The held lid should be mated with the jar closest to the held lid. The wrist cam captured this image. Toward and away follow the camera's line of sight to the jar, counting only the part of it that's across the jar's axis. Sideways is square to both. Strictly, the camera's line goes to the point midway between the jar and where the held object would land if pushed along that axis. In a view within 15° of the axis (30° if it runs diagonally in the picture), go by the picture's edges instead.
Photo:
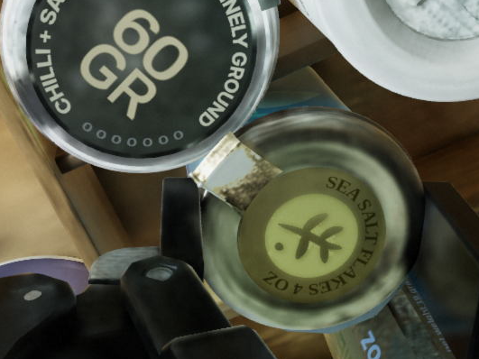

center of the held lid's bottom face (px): (304, 217)
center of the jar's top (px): (323, 255)
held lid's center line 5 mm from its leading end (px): (309, 228)
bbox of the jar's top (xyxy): [231, 170, 415, 333]
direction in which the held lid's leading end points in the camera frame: [-0.04, -0.34, 0.94]
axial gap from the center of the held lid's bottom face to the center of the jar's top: 1.2 cm
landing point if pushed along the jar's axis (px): (293, 193)
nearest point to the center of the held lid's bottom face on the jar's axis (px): (336, 282)
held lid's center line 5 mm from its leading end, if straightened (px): (309, 228)
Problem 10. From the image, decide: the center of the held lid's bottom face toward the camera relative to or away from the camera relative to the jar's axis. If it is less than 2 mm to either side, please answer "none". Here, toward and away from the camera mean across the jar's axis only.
toward
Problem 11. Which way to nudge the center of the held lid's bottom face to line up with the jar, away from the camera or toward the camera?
away
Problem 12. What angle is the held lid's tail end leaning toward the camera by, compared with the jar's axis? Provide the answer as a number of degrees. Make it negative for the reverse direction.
1
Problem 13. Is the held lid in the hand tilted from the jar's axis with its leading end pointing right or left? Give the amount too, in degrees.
right, 1°
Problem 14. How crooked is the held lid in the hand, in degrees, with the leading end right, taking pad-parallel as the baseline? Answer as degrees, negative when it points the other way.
-2
